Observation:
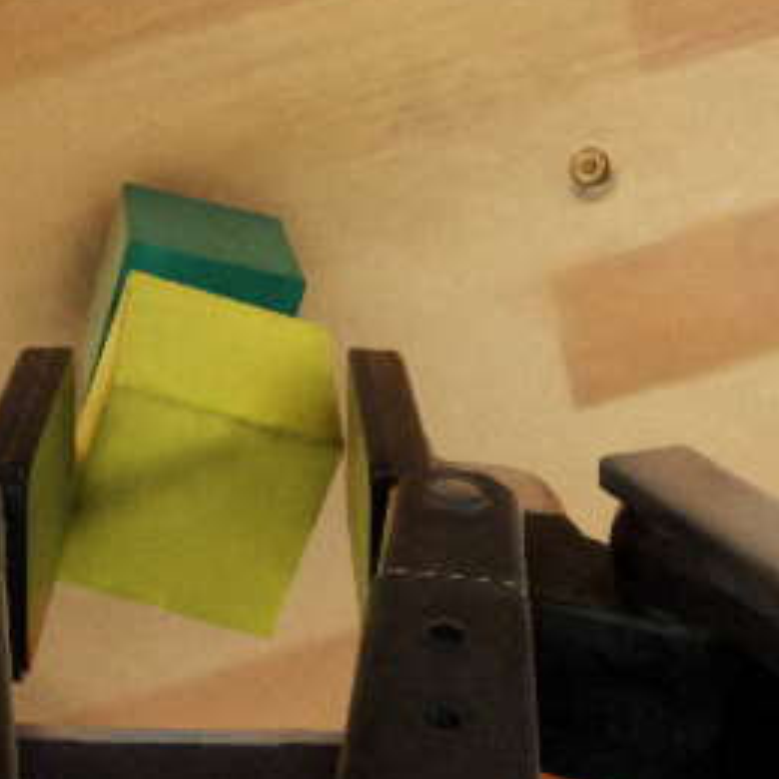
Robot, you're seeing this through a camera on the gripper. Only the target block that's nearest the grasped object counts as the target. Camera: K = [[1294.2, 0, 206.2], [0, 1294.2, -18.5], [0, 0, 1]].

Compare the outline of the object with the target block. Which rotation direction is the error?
Clockwise
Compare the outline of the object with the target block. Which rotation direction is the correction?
Counterclockwise
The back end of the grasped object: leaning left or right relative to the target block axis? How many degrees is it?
left, 7 degrees
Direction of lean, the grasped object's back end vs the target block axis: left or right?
left
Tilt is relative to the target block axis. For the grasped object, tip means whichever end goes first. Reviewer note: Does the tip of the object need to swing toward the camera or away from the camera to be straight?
The tip needs to swing 3° away from the camera.
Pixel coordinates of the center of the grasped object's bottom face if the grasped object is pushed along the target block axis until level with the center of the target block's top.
(189, 329)
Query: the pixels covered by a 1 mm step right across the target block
6.4
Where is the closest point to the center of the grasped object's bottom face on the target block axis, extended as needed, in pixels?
(204, 405)
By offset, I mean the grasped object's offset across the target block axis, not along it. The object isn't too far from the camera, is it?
No, it isn't.
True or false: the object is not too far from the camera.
True
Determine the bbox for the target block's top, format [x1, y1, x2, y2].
[79, 240, 309, 451]
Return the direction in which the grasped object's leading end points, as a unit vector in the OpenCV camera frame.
[0.02, -0.24, 0.97]
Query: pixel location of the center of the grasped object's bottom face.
(199, 385)
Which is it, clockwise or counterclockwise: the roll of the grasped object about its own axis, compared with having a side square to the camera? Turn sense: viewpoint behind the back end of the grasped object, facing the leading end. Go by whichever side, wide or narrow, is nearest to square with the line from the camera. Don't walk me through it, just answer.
clockwise
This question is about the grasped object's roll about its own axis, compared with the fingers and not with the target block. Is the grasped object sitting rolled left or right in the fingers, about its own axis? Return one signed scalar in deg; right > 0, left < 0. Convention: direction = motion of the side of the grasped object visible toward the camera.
+18
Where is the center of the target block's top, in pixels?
(194, 348)
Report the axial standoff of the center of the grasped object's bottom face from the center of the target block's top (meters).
0.0182 m
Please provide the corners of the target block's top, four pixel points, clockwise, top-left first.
(127, 240), (309, 281), (258, 451), (79, 414)
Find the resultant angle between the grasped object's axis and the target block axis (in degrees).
7 degrees
